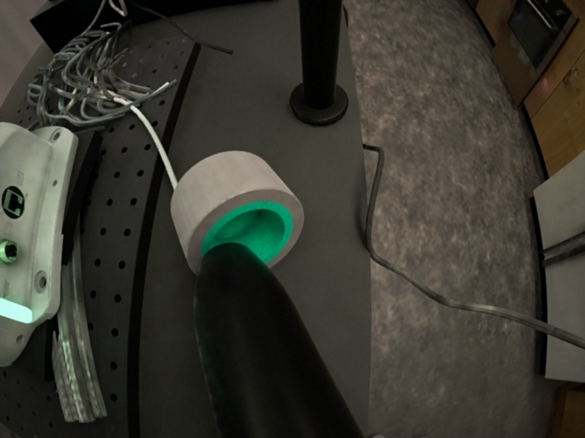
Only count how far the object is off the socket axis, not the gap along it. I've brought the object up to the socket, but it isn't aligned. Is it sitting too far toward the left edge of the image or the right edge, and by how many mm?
The left edge, 13.4 mm

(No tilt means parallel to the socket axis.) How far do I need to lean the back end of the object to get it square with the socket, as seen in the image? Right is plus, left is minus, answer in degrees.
6.2°

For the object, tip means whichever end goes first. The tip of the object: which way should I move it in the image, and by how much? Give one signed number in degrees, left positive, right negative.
6.2°

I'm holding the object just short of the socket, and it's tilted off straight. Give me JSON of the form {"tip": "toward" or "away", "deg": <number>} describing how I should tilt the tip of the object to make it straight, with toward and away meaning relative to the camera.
{"tip": "toward", "deg": 9.8}
